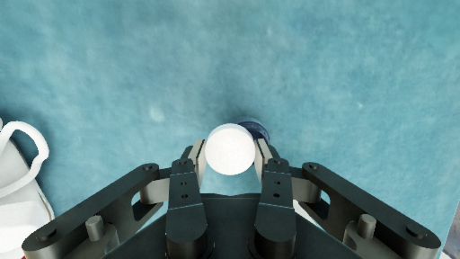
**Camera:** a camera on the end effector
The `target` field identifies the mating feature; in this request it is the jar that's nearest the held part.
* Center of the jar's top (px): (249, 148)
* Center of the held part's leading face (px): (230, 146)
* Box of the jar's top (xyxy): [228, 128, 270, 167]
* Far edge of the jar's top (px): (255, 166)
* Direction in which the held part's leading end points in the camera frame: [0.00, -0.31, 0.95]
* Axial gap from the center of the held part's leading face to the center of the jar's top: 2 mm
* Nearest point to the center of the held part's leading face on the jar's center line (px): (250, 149)
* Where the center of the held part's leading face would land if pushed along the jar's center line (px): (230, 145)
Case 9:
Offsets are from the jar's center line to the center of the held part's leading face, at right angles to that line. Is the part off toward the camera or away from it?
toward
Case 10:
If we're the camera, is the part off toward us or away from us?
toward us
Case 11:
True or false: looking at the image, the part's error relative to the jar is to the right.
False
